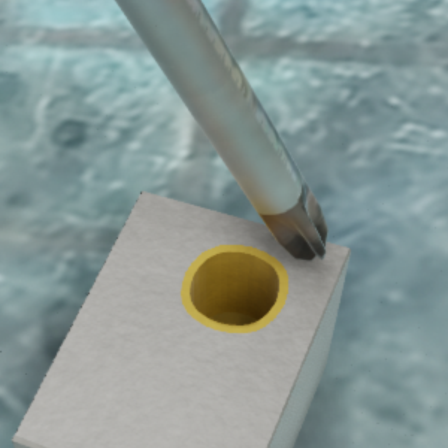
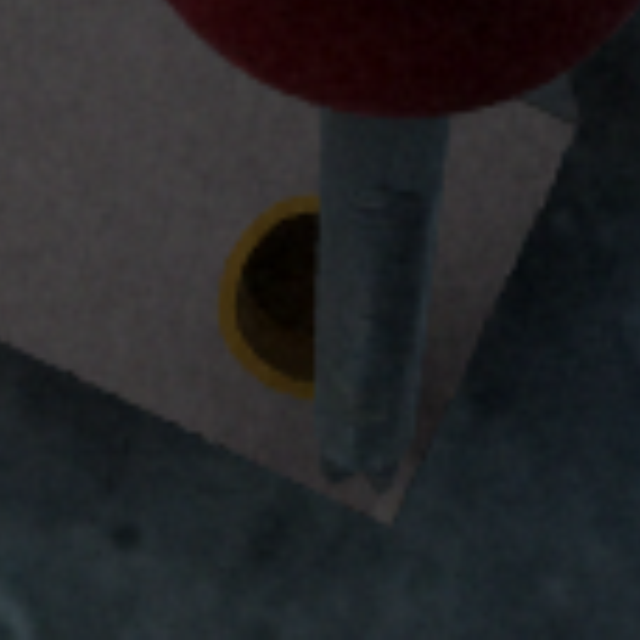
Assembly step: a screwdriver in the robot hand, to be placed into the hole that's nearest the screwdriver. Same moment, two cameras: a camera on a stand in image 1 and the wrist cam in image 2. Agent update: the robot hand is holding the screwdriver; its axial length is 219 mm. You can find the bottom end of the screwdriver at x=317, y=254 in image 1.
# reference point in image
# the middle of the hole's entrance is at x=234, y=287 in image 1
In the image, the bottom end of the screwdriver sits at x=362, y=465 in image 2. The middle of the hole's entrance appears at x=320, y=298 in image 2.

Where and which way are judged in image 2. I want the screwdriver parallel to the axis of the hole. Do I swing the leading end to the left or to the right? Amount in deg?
Right, 1°
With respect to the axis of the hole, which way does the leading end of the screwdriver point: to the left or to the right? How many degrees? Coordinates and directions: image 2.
Left, 1°
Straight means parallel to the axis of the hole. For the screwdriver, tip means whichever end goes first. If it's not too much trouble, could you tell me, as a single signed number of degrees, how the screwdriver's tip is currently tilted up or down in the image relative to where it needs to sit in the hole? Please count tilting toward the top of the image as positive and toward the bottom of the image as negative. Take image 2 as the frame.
-23°
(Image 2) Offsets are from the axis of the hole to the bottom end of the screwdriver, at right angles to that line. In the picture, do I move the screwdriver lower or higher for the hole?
Move it higher in the picture.
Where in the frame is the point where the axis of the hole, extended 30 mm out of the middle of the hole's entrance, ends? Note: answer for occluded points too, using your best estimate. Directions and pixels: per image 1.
x=241, y=108
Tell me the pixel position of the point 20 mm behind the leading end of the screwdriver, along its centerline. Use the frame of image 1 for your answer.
x=255, y=154
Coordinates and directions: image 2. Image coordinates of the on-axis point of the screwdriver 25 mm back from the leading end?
x=367, y=383
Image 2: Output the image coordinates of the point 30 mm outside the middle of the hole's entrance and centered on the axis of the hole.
x=314, y=405
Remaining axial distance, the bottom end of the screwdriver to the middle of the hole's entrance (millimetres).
2 mm
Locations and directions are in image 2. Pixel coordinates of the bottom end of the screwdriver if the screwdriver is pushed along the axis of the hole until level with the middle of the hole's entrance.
x=362, y=459
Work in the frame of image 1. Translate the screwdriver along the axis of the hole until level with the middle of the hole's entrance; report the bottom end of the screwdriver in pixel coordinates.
x=316, y=263
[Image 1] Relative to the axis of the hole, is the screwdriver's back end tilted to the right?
No
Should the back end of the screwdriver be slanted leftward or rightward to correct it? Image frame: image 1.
It should be slanted rightward.
